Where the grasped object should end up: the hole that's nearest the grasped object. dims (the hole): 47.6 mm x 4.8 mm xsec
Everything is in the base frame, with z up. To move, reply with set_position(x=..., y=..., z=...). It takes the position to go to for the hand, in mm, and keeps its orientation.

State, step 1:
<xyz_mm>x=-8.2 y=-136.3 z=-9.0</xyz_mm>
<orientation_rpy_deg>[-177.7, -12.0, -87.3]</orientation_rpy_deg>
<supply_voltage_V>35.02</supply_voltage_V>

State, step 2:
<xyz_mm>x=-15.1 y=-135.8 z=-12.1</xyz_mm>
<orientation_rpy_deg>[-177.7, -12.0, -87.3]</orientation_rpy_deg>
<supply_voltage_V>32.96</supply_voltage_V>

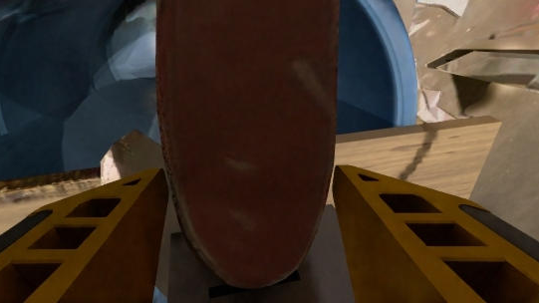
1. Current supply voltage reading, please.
32.96 V
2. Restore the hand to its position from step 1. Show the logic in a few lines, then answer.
Now at x=-15.1 y=-135.8 z=-12.1
Move by x=6.9 y=-0.5 z=3.1
x: -15.1 + 6.9 = -8.2
y: -135.8 - 0.5 = -136.3
z: -12.1 + 3.1 = -9.0
Answer: set_position(x=-8.2, y=-136.3, z=-9.0)
